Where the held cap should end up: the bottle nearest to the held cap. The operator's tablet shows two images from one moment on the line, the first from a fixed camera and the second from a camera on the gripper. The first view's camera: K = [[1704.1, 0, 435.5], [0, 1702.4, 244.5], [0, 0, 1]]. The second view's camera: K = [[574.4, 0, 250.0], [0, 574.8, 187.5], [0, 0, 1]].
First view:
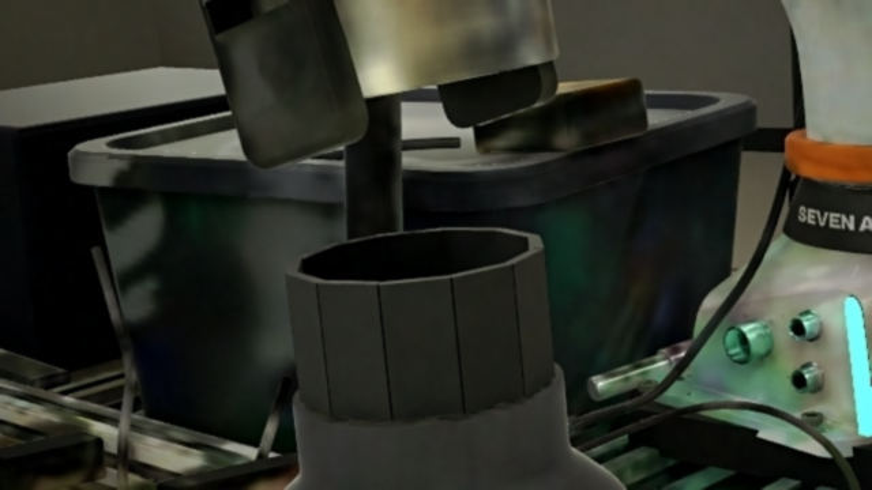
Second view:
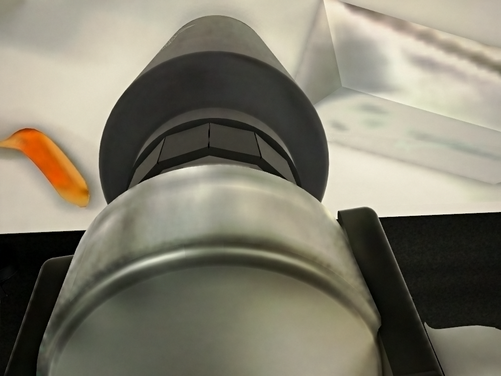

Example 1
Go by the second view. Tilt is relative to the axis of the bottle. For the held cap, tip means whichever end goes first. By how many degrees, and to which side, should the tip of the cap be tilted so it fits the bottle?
2° to the right

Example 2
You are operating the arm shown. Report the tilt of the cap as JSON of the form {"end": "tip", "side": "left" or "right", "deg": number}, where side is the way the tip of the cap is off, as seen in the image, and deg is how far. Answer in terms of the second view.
{"end": "tip", "side": "left", "deg": 2}

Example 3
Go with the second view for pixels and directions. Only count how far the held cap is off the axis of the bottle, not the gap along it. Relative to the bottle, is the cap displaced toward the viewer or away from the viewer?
Toward the viewer

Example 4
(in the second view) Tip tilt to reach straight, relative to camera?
6° away from the camera.
